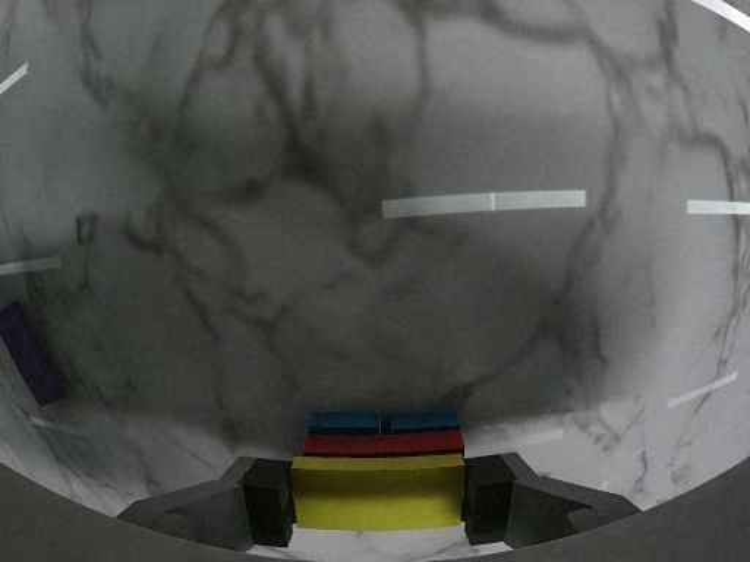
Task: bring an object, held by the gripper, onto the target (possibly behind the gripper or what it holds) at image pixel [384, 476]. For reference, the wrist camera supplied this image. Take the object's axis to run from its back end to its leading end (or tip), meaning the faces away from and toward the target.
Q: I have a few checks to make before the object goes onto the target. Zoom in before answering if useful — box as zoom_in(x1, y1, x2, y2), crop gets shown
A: zoom_in(190, 242, 510, 562)
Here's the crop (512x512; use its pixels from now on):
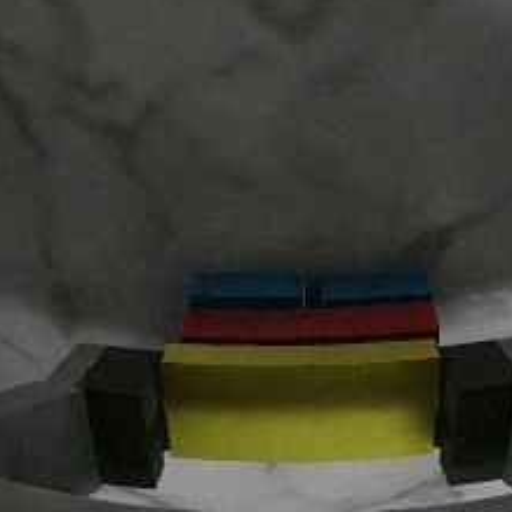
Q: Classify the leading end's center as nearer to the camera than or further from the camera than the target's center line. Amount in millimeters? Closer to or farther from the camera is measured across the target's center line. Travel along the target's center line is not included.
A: Nearer, 0.6 mm
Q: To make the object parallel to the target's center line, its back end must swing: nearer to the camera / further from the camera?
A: Further
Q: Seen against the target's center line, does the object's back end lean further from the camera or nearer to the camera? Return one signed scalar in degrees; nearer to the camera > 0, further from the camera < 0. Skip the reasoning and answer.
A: 19.0
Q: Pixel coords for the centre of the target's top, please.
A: [311, 375]
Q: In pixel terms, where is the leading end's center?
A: [301, 394]
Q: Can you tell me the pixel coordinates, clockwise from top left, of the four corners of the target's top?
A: [176, 335], [443, 327], [431, 400], [194, 407]
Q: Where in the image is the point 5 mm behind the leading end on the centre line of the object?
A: [301, 410]
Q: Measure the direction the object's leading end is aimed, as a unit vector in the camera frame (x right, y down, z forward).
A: [0.01, 0.03, 1.00]
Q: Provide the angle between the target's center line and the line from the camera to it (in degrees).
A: 49.0 deg
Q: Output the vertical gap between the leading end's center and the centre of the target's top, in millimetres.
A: 5.0 mm
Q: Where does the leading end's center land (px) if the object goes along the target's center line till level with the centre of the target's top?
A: [301, 373]
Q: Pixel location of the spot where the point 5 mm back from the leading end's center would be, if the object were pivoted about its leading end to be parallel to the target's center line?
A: [301, 417]
